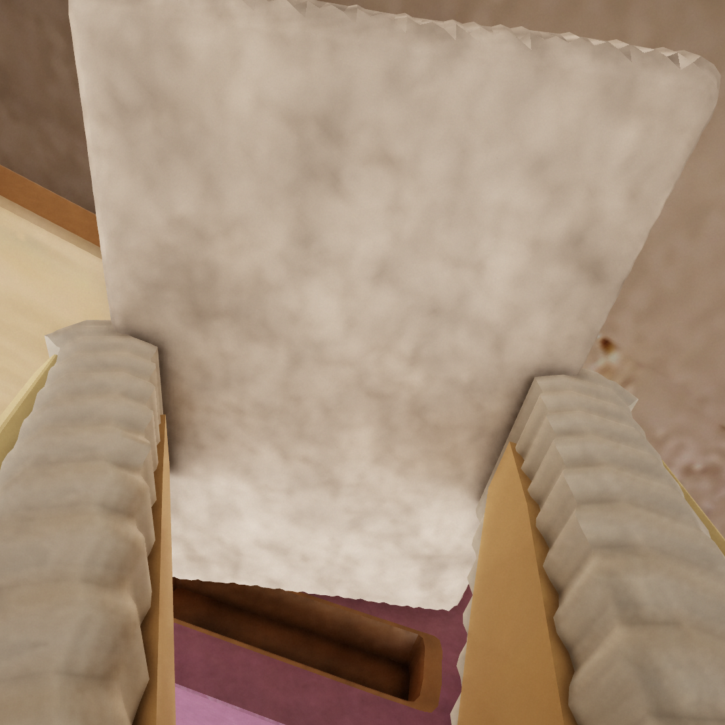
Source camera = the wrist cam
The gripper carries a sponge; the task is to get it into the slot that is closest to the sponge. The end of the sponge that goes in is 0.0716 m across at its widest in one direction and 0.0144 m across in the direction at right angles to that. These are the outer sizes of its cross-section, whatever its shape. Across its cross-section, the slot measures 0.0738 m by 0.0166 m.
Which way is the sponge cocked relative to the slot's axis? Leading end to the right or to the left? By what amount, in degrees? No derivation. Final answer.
Right, 0.6 degrees

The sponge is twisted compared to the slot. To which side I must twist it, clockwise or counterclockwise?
Clockwise

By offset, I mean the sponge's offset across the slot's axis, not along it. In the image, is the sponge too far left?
No

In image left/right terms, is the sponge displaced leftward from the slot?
No

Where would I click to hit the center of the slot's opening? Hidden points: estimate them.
[284, 622]

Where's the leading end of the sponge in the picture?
[303, 570]

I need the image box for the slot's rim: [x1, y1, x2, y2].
[140, 553, 425, 706]

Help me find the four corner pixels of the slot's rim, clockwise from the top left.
[172, 553], [425, 636], [422, 706], [140, 607]

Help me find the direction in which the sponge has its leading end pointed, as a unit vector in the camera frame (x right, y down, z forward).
[-0.11, 0.84, 0.54]

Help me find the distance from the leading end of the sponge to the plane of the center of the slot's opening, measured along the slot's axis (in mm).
23.6 mm

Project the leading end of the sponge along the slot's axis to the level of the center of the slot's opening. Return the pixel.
[293, 622]

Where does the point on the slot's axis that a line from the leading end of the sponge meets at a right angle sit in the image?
[293, 569]
